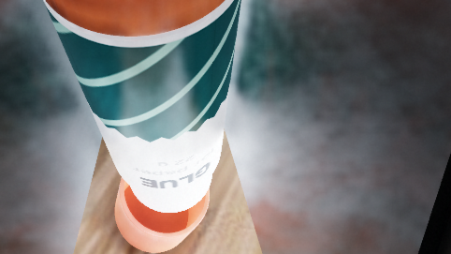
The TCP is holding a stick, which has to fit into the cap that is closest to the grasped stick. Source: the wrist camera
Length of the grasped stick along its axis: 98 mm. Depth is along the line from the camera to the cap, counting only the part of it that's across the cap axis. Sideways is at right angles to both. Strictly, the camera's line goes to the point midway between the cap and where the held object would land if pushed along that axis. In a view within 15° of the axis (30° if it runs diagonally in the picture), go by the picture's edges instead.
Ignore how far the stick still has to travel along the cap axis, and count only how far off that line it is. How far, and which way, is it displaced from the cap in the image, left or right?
2 mm left
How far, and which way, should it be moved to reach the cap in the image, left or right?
2 mm right
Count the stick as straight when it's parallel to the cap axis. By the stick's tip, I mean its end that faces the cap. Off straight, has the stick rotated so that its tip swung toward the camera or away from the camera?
Away from the camera
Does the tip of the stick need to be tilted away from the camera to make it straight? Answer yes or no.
no
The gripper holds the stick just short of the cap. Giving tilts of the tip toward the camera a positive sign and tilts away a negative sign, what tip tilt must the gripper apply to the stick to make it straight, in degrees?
+6°
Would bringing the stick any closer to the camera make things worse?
No
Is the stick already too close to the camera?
No
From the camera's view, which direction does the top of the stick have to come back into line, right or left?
Right
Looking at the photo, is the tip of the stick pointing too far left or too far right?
It's pointing too far right.
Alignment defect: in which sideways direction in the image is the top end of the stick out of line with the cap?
Left
